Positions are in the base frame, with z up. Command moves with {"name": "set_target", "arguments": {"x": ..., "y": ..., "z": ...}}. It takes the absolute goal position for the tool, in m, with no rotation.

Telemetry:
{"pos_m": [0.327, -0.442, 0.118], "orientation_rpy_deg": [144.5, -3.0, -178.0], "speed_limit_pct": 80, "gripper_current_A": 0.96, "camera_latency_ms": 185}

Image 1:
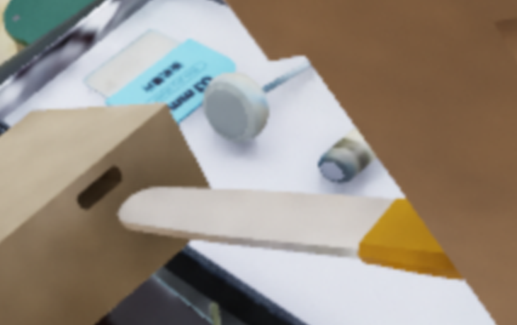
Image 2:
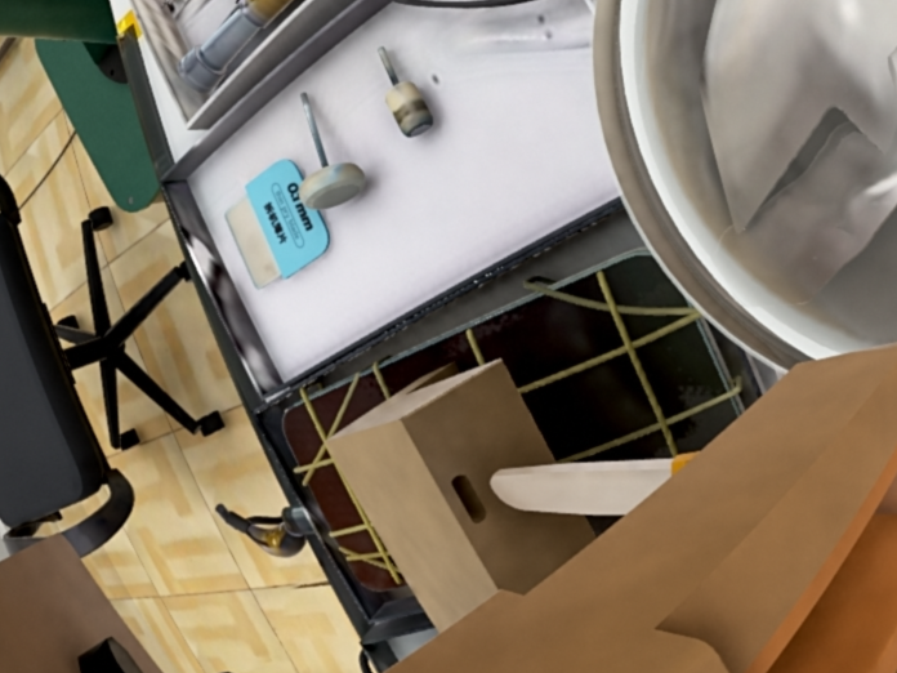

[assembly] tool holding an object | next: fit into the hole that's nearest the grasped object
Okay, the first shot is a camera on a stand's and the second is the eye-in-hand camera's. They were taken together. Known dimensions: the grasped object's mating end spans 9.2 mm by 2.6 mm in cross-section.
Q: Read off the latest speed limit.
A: 80%
